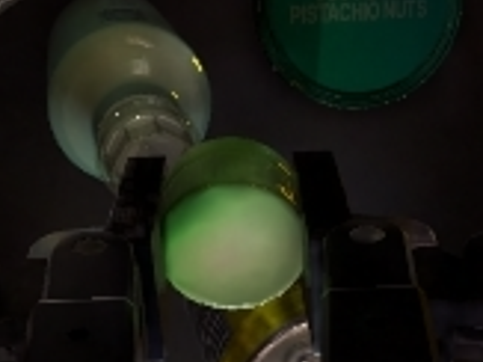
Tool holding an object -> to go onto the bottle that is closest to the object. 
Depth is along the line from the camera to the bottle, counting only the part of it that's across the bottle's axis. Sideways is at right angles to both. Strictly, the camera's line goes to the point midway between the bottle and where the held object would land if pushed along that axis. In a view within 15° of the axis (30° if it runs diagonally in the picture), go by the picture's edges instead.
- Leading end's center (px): (230,200)
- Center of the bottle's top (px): (157,177)
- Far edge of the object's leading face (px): (257,255)
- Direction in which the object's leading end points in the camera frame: [-0.07, -0.21, 0.97]
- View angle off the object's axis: 26°
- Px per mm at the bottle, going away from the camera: 4.3
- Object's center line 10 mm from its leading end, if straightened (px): (242,220)
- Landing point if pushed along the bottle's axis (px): (197,145)
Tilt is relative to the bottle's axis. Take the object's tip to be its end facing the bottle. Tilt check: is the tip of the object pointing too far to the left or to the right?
right
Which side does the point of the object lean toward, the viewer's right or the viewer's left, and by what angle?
The viewer's right, 12°
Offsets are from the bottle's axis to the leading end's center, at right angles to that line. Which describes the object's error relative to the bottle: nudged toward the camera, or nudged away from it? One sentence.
It's nudged toward the camera.
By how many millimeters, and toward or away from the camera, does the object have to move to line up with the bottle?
2.7 mm away from the camera.
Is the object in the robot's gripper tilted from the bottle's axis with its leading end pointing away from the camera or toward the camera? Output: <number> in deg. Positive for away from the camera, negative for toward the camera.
-2
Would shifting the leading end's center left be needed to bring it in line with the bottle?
Yes
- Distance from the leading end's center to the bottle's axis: 11.2 mm
